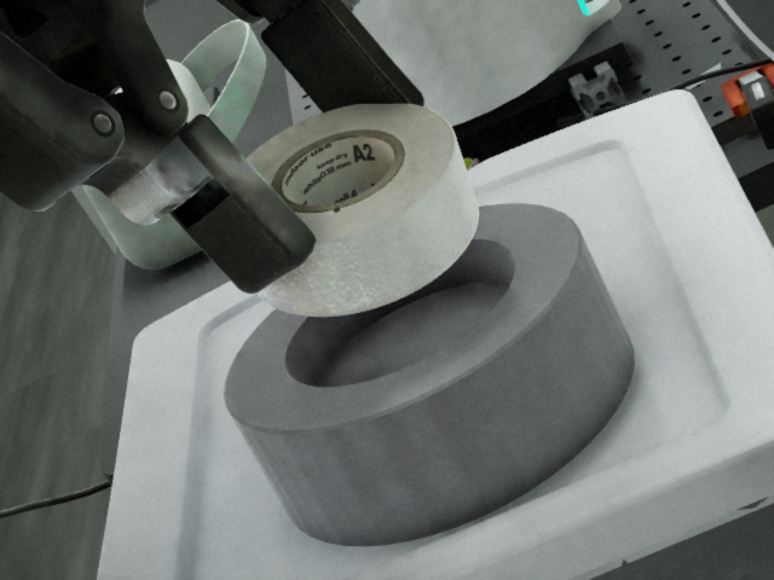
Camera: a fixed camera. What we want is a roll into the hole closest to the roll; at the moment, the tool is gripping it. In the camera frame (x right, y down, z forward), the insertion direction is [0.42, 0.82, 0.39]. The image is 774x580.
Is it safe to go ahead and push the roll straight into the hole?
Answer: No. Tilt the roll's back end 6 degrees to the left and 11 degrees away from the viewer, pivoting on its leading end. Then guide it straight in.
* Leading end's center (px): (363, 241)
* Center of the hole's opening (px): (398, 310)
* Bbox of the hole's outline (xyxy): [285, 239, 514, 386]
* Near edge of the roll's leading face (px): (392, 303)
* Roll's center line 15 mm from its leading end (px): (344, 188)
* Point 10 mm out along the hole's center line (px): (380, 274)
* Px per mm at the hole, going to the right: 4.3
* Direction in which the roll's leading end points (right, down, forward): [0.29, 0.77, 0.57]
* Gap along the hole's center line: 19 mm
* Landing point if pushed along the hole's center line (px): (398, 308)
